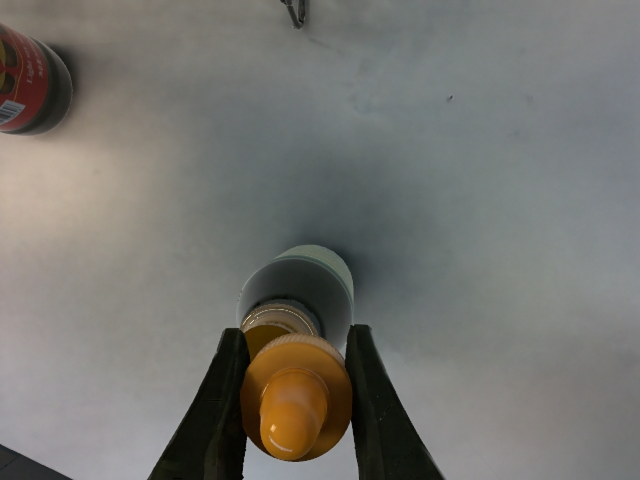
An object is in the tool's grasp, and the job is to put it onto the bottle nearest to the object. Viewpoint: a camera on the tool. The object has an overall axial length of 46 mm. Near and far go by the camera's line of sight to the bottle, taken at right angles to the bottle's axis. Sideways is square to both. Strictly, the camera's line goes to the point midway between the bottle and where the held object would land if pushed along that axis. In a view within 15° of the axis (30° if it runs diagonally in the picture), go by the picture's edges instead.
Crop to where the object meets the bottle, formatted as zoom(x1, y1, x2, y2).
zoom(110, 200, 390, 480)
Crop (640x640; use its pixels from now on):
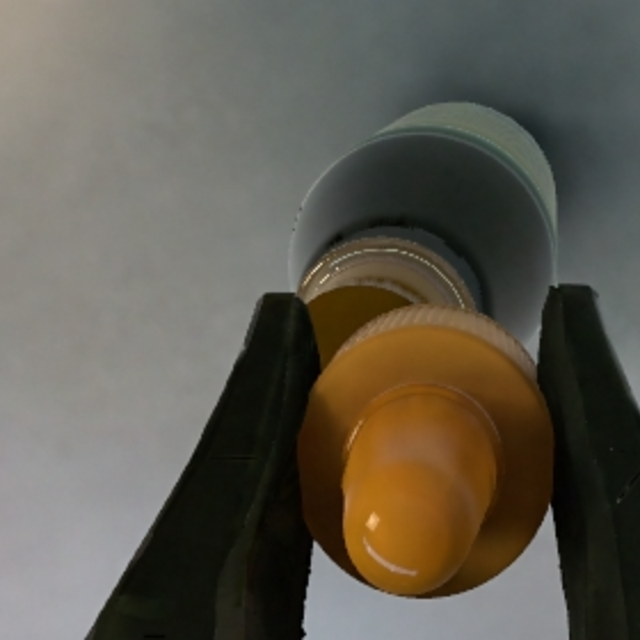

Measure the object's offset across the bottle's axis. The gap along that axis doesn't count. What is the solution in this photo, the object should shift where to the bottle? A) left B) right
A

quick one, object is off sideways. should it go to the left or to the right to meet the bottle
to the left

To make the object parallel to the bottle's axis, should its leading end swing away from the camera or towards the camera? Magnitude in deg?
10° towards

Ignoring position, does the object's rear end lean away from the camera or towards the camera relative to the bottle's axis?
Towards
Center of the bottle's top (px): x=361, y=371
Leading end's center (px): x=432, y=424
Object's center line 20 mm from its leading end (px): x=423, y=463
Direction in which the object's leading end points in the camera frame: [0.01, 0.10, 0.99]
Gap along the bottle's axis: 14 mm
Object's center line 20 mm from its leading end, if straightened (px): x=411, y=494
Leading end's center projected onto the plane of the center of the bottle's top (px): x=444, y=385
